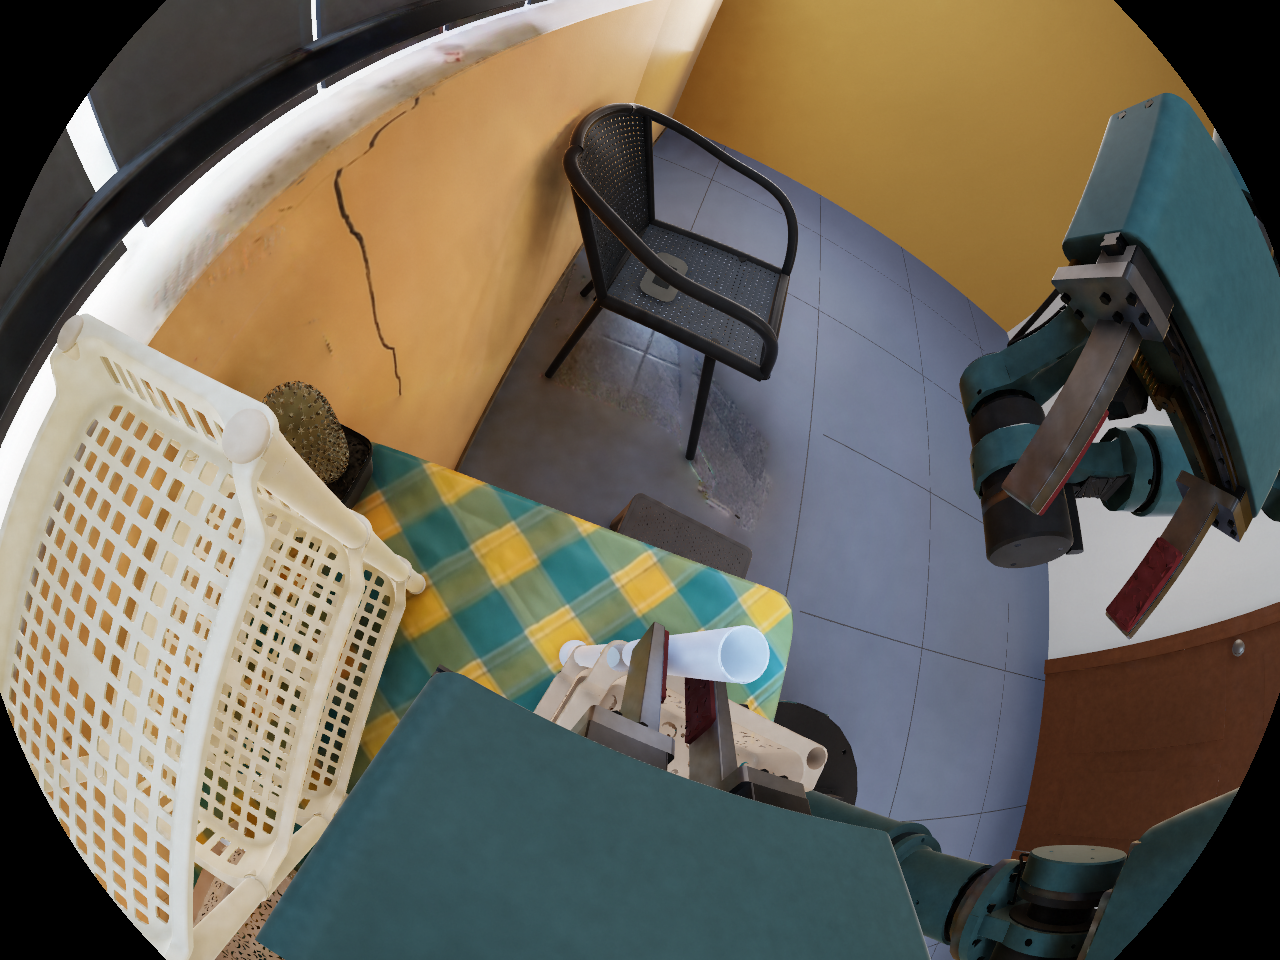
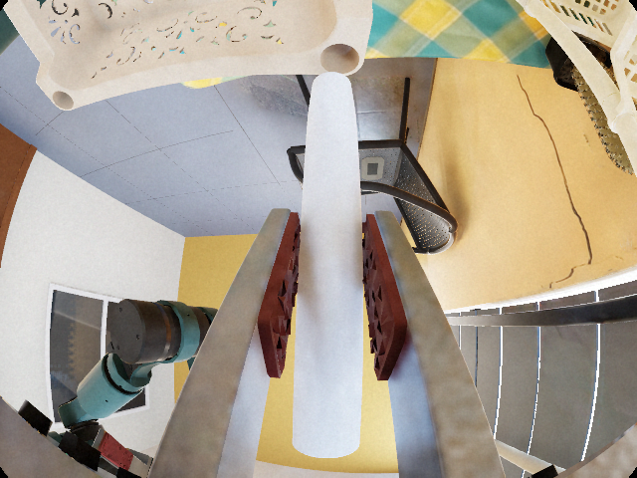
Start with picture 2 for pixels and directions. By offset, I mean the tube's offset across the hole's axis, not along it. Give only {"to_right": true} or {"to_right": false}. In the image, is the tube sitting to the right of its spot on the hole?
{"to_right": false}
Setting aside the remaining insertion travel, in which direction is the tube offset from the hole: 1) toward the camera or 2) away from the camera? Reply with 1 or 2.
2
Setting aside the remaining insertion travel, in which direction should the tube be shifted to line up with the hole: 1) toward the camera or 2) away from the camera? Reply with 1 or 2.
1
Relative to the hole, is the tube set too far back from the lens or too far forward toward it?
Too far back from the lens, 3.8 mm.
